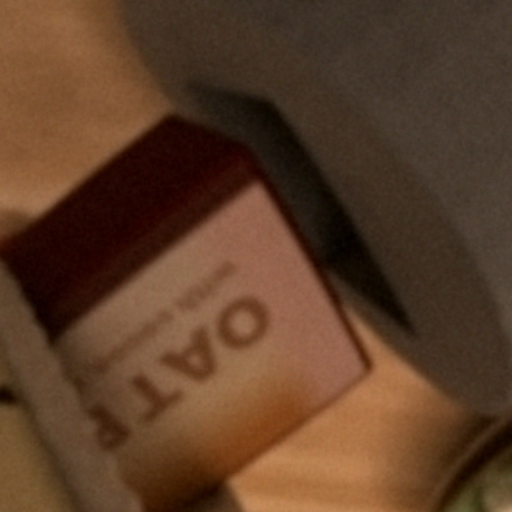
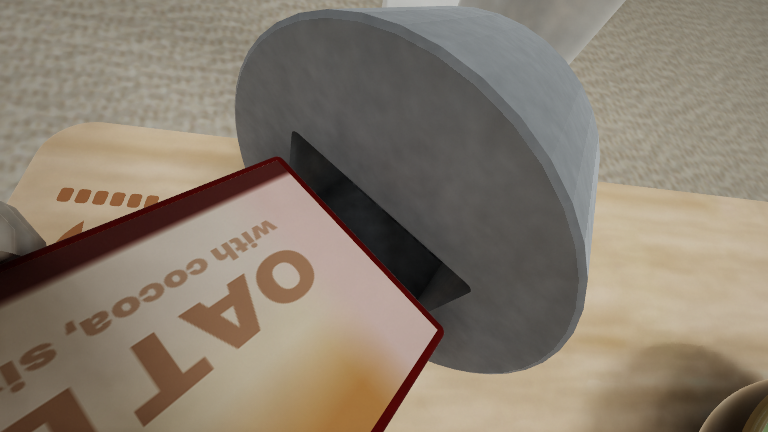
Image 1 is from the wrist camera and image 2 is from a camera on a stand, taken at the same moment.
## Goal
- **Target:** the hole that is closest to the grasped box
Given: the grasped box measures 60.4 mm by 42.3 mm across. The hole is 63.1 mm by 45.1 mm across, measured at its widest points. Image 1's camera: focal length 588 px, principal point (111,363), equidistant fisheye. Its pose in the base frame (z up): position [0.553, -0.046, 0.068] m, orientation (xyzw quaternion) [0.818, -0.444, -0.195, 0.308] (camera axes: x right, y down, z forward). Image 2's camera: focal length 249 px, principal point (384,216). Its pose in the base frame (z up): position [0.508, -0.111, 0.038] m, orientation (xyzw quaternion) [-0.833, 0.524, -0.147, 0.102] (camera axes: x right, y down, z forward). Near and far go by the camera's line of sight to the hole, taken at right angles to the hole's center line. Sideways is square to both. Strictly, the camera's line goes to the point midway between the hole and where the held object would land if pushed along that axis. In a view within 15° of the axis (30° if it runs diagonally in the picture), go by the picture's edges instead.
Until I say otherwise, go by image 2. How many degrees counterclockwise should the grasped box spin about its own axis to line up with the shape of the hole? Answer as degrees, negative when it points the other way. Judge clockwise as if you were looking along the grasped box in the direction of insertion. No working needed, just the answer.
0
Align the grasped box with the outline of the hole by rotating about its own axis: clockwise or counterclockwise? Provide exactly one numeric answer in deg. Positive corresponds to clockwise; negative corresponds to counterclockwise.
0
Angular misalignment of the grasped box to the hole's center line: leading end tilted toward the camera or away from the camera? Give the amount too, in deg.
2 degrees toward
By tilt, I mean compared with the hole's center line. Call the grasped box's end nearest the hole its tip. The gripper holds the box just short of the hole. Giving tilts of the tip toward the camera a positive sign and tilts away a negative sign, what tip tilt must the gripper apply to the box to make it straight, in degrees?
-2°
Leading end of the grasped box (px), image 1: (277,234)
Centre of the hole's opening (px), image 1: (304,204)
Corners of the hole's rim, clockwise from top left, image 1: (181,81), (272,99), (421,343), (320,265)
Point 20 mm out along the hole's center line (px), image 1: (235,266)
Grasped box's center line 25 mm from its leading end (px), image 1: (186,304)
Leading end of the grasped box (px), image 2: (340,265)
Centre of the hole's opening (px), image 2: (355,243)
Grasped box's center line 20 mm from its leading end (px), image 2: (283,312)
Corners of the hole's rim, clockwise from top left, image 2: (292,127), (474,290), (400,325), (285,215)
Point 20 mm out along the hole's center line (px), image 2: (308,286)
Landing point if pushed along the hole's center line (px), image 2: (358,248)
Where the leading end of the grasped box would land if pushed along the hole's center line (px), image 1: (305,208)
